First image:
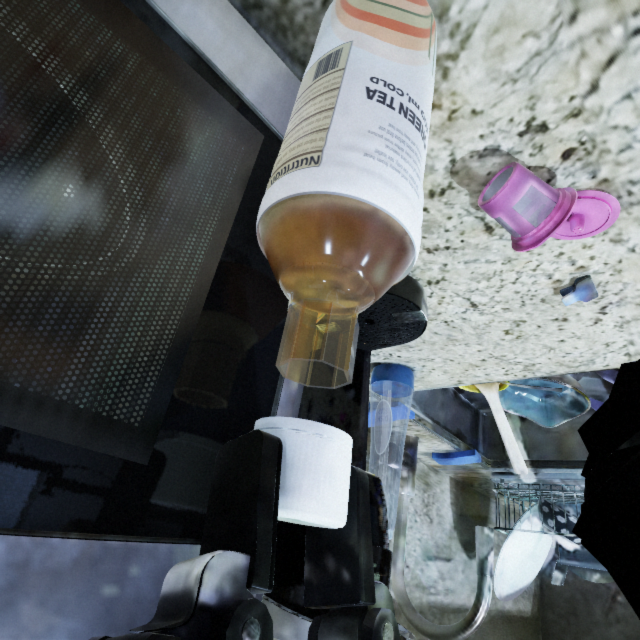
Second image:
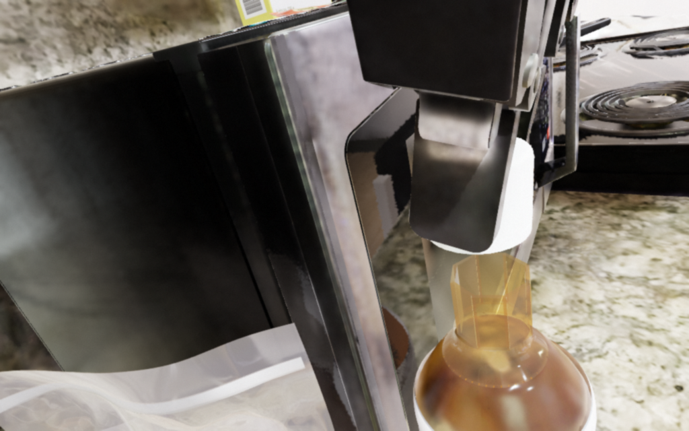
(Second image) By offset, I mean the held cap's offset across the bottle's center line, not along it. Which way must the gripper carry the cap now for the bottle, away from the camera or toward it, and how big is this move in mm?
Away from the camera, 1.2 mm.
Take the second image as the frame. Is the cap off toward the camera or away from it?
toward
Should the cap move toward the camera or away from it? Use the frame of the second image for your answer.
away
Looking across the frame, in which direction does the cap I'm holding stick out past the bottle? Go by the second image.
To the left.
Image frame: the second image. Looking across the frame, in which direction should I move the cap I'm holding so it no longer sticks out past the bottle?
To the right.
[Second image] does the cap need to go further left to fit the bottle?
no
